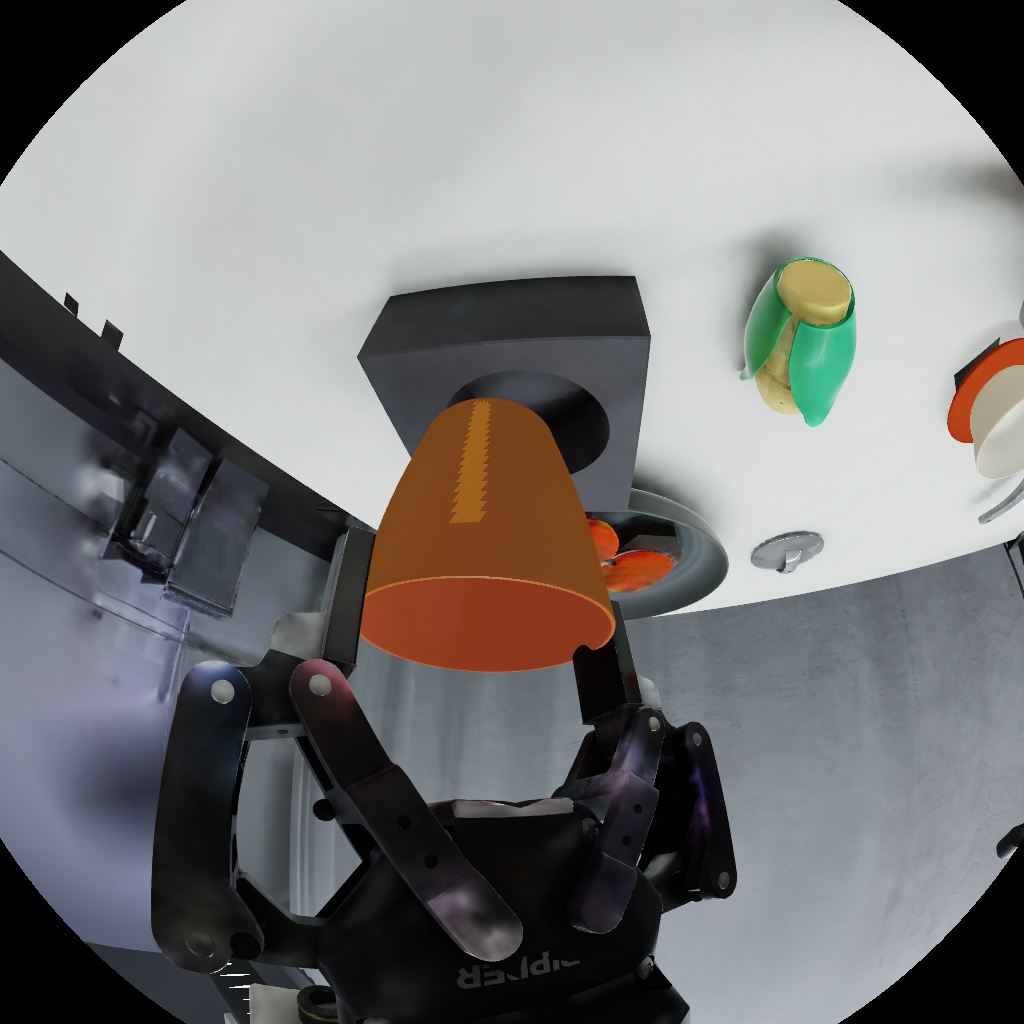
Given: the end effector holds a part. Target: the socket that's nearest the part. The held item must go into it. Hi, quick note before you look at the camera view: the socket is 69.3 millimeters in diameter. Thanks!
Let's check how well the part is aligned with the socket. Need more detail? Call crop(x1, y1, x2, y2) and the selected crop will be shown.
crop(230, 220, 730, 720)
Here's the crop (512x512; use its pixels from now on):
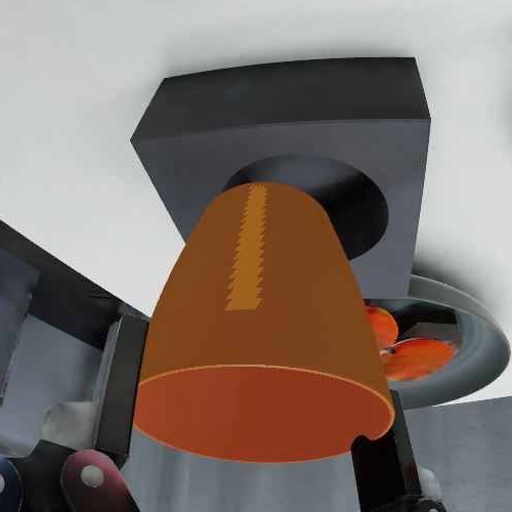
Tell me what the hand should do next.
Swing the part's tail end 5° left and 8° away from the camera, pivoting on its leading end. Shift the part 14.1 mm right. Then slide it straight in.
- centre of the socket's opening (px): [303, 218]
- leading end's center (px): [265, 232]
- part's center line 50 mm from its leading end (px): [260, 342]
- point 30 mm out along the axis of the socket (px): [297, 281]
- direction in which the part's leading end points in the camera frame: [0.00, -0.80, 0.60]
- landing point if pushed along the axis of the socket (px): [268, 214]
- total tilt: 9°
